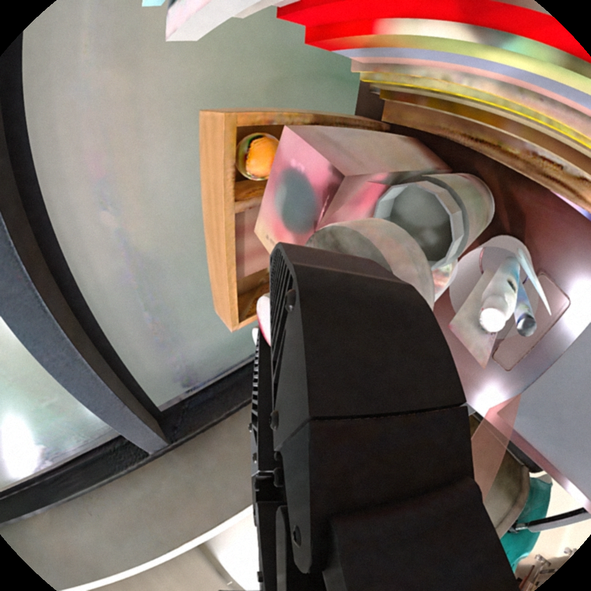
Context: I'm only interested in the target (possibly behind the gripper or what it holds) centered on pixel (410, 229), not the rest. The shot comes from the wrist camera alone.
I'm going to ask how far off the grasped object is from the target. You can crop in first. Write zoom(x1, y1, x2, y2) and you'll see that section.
zoom(130, 70, 480, 420)
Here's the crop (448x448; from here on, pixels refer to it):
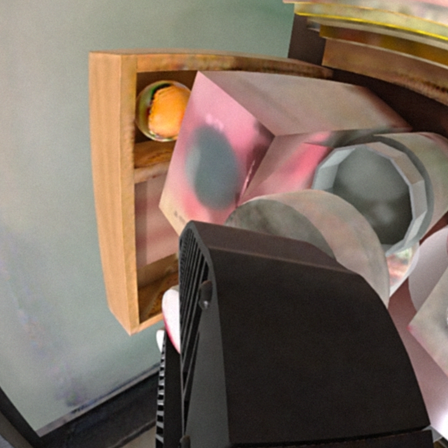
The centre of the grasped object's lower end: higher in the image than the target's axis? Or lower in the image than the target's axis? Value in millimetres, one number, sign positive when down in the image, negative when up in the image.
16
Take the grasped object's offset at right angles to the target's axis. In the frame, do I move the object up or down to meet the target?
up
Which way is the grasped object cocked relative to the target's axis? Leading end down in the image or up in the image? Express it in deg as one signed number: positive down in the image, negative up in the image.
8
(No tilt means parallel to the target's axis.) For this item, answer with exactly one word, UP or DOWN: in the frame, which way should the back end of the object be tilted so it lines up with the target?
DOWN
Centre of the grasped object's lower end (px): (313, 275)
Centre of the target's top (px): (359, 204)
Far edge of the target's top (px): (320, 229)
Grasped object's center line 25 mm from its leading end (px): (263, 294)
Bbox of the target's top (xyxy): [310, 144, 415, 260]
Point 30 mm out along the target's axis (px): (326, 220)
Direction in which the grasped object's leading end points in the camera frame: [0.81, -0.26, 0.53]
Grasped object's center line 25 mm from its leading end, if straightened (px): (268, 305)
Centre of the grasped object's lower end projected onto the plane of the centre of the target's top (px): (368, 238)
